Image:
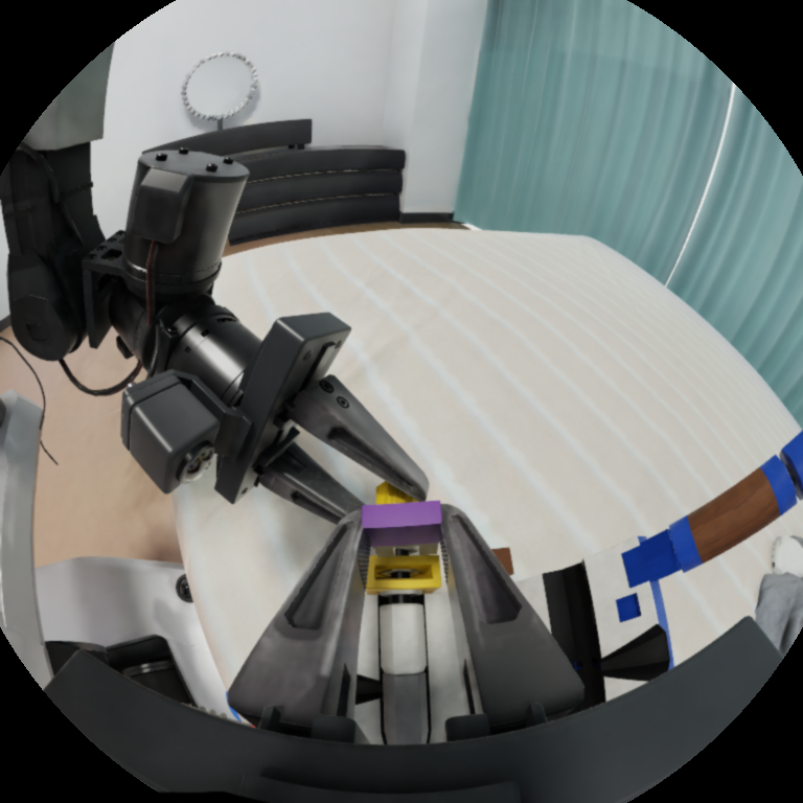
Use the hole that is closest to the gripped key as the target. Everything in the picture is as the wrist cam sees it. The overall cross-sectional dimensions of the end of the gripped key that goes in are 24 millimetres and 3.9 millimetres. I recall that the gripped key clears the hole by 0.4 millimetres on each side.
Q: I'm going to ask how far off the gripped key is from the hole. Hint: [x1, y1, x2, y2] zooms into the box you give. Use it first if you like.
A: [330, 480, 470, 620]
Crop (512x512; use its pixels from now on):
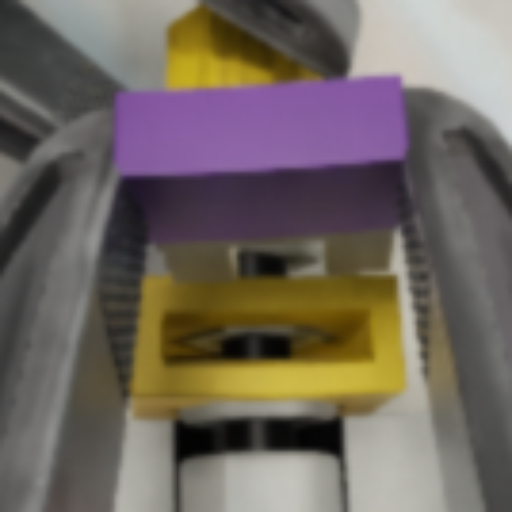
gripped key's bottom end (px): x=282, y=271
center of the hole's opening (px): x=268, y=338
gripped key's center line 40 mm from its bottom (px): x=261, y=138
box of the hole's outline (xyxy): [162, 310, 375, 364]
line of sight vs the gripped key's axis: 16.5 degrees
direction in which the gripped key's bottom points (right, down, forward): [0.06, 0.69, 0.72]
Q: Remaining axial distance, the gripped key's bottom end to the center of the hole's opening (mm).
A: Can't tell exactly when looking along the axis: about 4 to 19 mm. A side view would help.
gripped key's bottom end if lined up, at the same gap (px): x=275, y=326
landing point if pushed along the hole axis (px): x=274, y=285
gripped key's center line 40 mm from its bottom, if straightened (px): x=340, y=155
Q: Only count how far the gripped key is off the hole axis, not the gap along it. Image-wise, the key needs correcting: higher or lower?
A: Lower
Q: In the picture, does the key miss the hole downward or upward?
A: It misses upward in the picture.
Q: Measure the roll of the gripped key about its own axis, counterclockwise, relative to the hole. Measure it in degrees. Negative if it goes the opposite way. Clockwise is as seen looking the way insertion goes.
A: 0.7
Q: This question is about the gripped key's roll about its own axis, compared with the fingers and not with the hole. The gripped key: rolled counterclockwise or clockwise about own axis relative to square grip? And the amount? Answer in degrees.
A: counterclockwise, 0.6 degrees
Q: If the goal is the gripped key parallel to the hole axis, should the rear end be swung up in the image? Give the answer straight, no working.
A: no
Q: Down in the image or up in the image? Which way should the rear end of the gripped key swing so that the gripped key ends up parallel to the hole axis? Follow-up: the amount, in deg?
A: down, 2.3 degrees
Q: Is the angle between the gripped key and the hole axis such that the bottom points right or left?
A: right
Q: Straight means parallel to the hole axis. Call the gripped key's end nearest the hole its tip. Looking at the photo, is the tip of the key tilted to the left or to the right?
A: To the right.
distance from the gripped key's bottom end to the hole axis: 6.7 mm
